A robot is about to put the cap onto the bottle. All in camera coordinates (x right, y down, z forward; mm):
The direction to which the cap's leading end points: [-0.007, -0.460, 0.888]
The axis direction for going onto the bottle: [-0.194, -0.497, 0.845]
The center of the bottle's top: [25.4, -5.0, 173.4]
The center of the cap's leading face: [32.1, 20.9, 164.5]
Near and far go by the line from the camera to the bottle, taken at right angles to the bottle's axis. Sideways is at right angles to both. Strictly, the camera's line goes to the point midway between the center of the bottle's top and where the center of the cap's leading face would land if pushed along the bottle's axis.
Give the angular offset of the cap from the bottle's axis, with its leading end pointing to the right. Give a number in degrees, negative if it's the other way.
7.6
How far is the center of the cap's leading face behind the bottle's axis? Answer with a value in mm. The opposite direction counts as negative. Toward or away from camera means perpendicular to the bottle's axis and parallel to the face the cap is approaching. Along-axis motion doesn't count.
16.5
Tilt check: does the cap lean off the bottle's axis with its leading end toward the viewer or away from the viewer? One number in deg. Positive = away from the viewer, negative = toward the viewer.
8.3
